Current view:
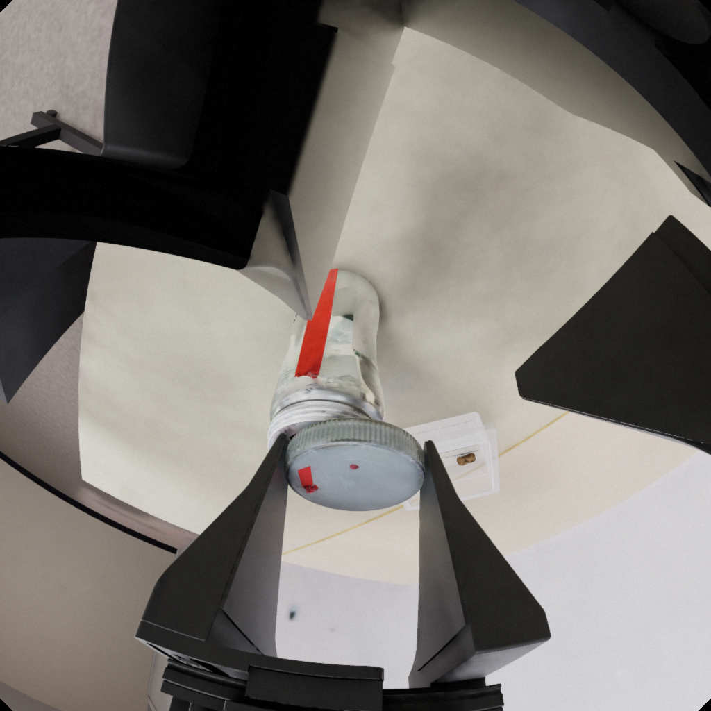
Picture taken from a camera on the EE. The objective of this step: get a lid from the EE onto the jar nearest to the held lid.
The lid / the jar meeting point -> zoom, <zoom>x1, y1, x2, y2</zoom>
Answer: <zoom>220, 270, 500, 550</zoom>
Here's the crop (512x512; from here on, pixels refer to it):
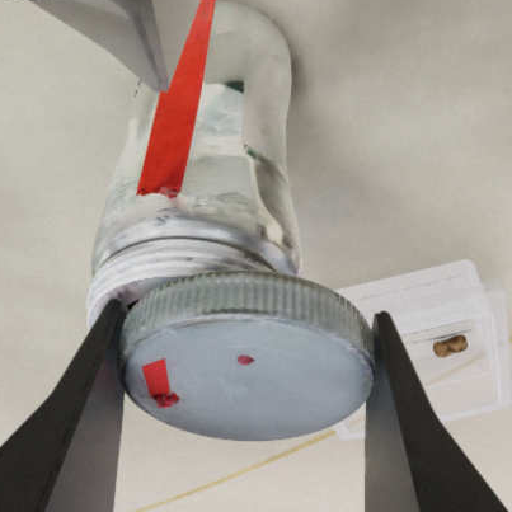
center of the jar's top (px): (188, 338)
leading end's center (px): (247, 347)
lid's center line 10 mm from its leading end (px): (245, 388)
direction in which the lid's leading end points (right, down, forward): [0.03, -0.63, 0.77]
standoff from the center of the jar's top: 3 mm
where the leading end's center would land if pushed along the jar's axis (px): (247, 334)
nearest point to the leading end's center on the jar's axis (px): (186, 351)
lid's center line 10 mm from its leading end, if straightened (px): (245, 388)
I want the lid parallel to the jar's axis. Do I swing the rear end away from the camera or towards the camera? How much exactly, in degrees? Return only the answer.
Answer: away, 1°
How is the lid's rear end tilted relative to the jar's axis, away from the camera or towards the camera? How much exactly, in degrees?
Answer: towards, 1°
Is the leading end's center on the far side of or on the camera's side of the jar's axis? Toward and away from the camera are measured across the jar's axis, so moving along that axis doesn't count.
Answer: camera's side
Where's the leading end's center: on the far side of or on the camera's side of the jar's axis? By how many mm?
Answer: camera's side, 3 mm
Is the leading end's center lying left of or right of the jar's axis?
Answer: right
